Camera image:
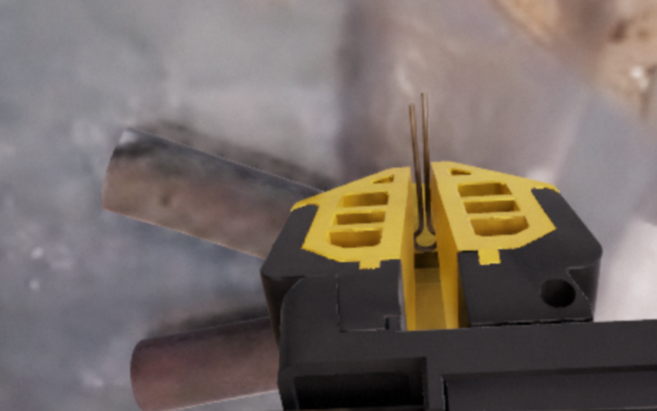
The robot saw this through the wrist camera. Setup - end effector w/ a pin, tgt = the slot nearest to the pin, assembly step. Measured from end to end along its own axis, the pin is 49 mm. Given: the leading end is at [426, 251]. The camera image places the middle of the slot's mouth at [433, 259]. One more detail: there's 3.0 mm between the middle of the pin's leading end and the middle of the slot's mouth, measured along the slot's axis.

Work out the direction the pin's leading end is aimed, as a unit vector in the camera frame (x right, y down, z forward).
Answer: [0.09, 0.84, 0.54]
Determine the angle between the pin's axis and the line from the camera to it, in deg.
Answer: 49 degrees
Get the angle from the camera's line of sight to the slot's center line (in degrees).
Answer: 40 degrees
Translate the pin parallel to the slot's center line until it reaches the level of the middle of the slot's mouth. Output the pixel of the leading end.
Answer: [427, 258]
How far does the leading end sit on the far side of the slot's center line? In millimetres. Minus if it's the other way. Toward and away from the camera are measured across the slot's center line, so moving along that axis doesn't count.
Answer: 0.4
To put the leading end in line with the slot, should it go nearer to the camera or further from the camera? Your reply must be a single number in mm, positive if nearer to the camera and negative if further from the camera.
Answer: 0.4
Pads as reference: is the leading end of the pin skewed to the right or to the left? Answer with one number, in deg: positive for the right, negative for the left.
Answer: 0
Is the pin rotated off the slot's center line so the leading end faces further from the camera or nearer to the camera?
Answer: Nearer
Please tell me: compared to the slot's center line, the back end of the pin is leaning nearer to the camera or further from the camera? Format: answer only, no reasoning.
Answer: Further
